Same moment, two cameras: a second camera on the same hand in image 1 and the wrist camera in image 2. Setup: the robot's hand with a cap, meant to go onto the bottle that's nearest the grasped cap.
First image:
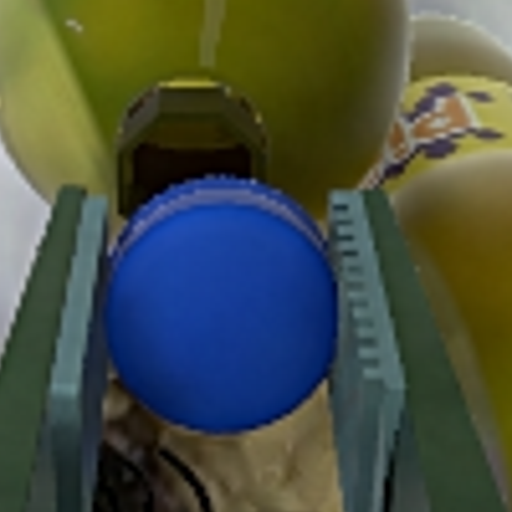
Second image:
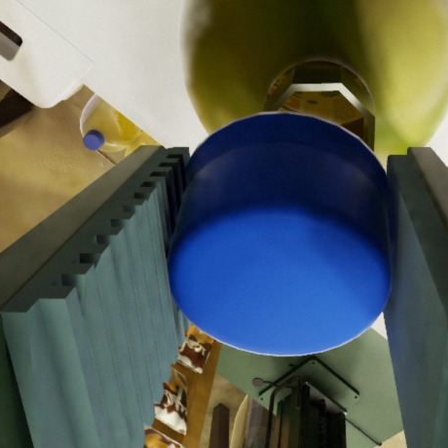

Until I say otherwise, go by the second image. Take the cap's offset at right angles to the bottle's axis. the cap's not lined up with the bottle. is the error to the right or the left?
to the left
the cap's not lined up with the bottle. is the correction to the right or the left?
to the right
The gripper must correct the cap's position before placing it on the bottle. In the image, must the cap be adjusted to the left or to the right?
To the right
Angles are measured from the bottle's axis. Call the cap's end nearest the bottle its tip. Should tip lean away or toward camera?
away
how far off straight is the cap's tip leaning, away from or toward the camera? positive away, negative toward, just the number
-13°
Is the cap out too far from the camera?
No
